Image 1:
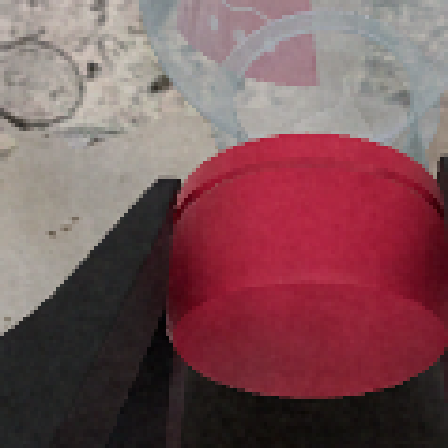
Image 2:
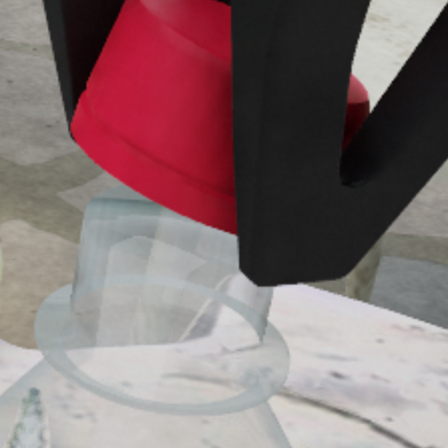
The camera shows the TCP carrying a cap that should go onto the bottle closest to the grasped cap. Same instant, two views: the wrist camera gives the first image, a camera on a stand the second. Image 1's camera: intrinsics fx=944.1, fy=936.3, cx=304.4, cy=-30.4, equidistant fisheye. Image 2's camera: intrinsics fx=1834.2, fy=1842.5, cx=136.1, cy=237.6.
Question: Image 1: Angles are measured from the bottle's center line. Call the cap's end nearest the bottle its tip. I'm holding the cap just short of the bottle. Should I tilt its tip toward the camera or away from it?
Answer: Away from the camera.

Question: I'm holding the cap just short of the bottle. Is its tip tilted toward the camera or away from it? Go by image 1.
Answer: Toward the camera.

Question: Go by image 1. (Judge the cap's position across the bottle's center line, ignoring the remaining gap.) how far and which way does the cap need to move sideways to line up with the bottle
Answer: 3 mm right

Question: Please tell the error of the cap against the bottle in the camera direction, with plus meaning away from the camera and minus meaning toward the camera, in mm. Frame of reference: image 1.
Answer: -3 mm

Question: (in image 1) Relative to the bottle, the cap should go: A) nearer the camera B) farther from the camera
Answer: B

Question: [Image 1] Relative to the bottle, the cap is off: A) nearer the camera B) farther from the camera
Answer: A

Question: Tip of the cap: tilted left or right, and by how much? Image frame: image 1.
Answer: Right by 4°

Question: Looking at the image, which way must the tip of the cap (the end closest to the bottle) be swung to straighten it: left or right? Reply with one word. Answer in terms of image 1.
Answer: left
